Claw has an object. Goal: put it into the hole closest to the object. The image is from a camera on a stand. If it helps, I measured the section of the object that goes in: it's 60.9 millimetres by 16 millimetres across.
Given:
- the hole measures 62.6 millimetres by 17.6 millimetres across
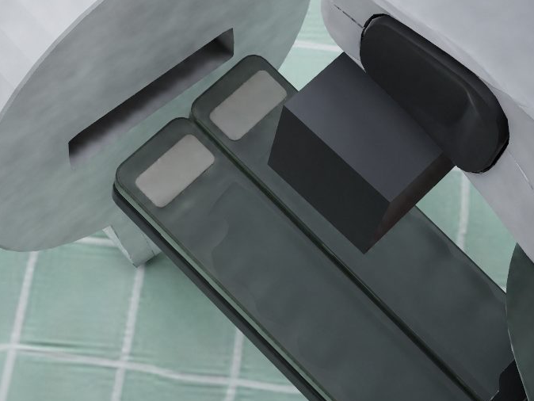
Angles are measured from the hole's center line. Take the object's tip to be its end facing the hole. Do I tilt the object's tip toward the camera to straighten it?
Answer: No.
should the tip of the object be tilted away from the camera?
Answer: yes
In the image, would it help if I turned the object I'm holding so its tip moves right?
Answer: Yes
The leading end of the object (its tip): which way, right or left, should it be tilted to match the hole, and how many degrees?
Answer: Right, 2°
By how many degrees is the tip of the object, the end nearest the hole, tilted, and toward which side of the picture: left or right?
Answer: 2° to the left
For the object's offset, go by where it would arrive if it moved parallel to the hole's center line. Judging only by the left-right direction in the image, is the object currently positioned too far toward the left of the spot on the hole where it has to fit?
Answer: No
